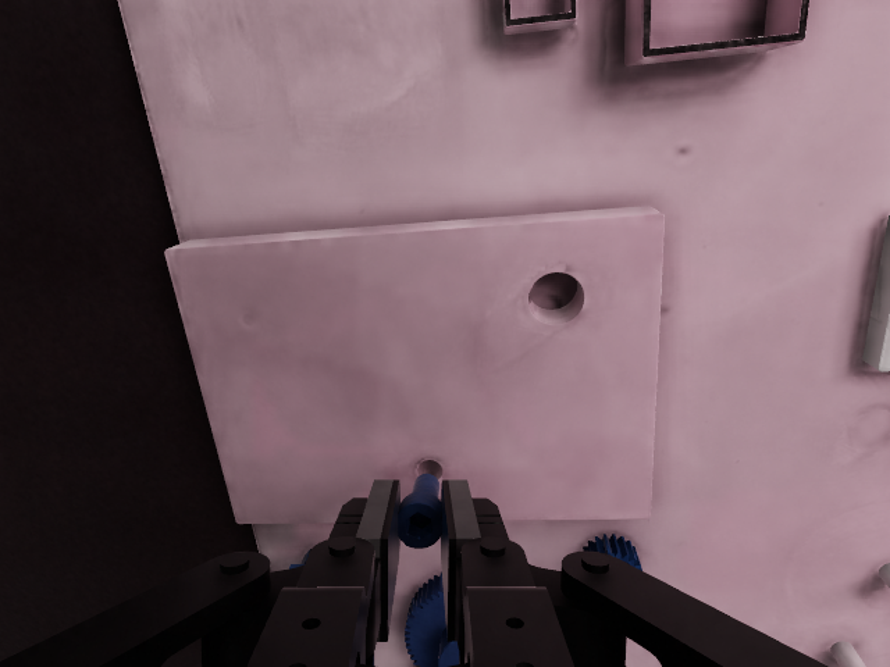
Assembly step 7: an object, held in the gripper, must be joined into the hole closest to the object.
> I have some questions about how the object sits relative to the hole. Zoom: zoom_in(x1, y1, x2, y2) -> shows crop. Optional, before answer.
zoom_in(300, 350, 550, 600)
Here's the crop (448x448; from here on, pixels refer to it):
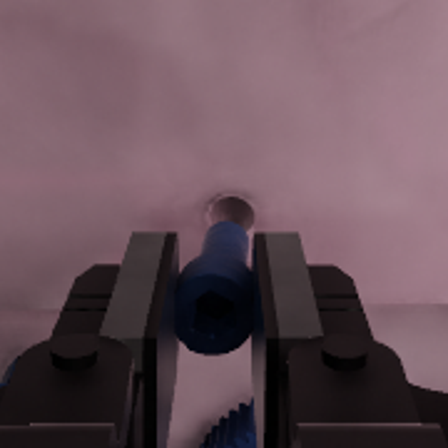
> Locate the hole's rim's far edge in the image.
x=228, y=234
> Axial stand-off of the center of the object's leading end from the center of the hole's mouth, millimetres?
21.8 mm
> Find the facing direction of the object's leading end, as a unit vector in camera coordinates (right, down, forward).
[0.05, -0.12, 0.99]
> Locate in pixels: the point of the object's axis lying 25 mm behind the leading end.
x=213, y=310
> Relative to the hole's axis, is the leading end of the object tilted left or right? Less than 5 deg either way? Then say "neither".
neither
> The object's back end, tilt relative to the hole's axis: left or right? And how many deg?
0.0 deg
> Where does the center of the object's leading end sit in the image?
x=226, y=242
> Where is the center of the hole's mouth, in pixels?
x=232, y=216
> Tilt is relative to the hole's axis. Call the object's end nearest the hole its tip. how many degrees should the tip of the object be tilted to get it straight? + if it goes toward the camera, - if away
+14.2°
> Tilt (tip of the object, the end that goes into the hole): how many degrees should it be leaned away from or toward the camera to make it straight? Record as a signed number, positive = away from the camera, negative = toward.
-14.2°
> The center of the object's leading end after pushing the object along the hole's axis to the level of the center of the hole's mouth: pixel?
x=240, y=171
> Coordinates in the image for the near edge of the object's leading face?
x=231, y=220
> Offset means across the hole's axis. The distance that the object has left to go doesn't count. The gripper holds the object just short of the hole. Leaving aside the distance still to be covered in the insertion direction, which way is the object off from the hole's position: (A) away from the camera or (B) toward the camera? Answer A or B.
B
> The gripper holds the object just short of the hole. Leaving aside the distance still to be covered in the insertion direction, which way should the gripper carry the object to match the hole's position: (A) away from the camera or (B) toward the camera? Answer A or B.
A
